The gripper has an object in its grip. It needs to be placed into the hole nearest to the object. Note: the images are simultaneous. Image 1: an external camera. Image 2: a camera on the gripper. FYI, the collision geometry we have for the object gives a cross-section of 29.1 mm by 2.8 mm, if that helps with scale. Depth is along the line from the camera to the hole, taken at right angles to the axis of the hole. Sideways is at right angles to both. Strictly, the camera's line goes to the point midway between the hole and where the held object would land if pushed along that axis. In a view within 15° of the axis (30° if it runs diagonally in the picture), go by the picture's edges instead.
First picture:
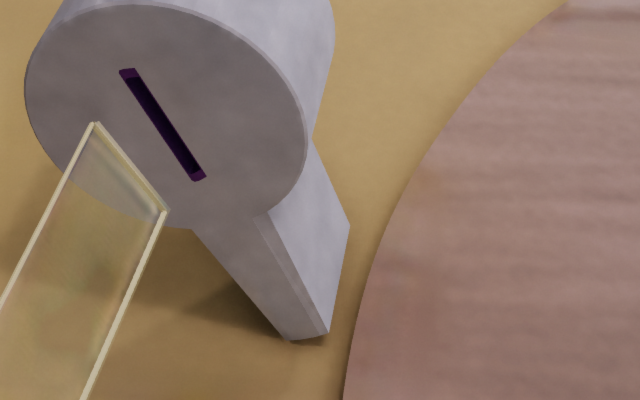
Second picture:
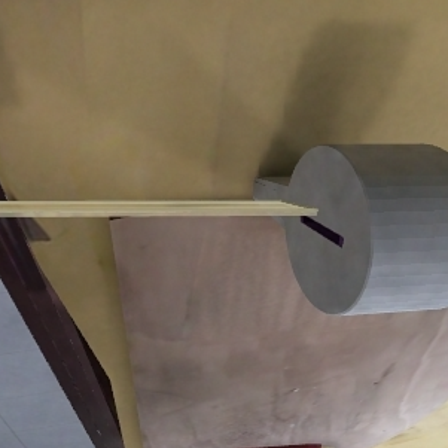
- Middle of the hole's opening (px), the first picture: (164, 126)
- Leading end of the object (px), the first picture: (132, 163)
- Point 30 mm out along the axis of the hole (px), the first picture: (127, 214)
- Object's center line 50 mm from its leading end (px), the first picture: (55, 324)
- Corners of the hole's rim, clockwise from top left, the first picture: (124, 79), (138, 75), (201, 171), (188, 174)
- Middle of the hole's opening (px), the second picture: (319, 228)
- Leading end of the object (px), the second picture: (301, 207)
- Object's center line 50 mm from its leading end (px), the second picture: (180, 207)
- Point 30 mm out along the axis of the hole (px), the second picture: (248, 231)
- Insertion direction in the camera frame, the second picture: [0.99, -0.02, 0.15]
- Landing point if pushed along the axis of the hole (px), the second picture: (317, 206)
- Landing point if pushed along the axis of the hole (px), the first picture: (141, 143)
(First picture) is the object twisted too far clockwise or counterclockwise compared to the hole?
counterclockwise
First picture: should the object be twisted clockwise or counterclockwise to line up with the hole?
clockwise
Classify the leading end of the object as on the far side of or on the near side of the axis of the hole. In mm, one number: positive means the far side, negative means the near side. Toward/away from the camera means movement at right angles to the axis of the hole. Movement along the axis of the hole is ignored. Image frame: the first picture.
+8.2
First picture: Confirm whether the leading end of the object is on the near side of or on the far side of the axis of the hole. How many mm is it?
Far side, 8.2 mm
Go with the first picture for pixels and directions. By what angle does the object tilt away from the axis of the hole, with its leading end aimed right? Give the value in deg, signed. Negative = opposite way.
+1
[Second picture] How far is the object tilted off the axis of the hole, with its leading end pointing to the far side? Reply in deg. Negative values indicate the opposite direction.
+1
